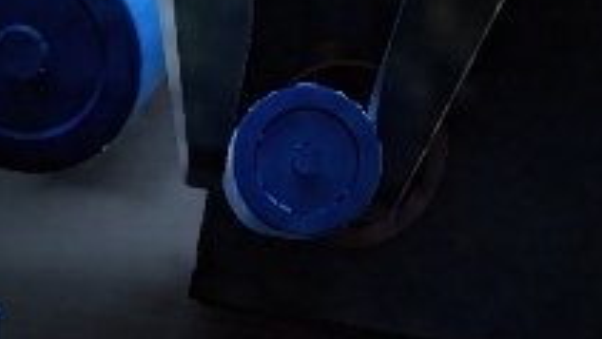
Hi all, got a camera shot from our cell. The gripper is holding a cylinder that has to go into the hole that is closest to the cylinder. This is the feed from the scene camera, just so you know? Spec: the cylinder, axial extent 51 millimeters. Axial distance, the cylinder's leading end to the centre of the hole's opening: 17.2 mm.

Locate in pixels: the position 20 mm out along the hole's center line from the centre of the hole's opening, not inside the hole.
[341, 141]
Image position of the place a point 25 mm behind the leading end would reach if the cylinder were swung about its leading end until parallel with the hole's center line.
[278, 170]
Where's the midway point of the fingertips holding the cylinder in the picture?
[298, 201]
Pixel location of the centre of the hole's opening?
[344, 144]
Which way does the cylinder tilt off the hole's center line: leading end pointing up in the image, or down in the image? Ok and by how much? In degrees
Down, 1°
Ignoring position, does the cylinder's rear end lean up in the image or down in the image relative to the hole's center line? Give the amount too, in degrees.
Up, 1°
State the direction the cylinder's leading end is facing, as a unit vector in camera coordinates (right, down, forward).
[-0.04, -0.02, 1.00]
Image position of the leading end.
[287, 173]
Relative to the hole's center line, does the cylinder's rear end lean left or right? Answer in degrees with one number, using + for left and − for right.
-4
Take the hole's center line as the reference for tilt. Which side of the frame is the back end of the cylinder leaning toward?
Right
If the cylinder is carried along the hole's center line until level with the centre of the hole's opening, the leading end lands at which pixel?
[293, 174]
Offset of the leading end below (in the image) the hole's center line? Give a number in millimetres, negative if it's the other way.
3.5
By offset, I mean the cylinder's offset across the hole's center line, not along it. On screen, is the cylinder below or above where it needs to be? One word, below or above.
below
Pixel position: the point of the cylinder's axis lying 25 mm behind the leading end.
[296, 167]
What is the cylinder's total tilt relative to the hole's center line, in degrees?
4°
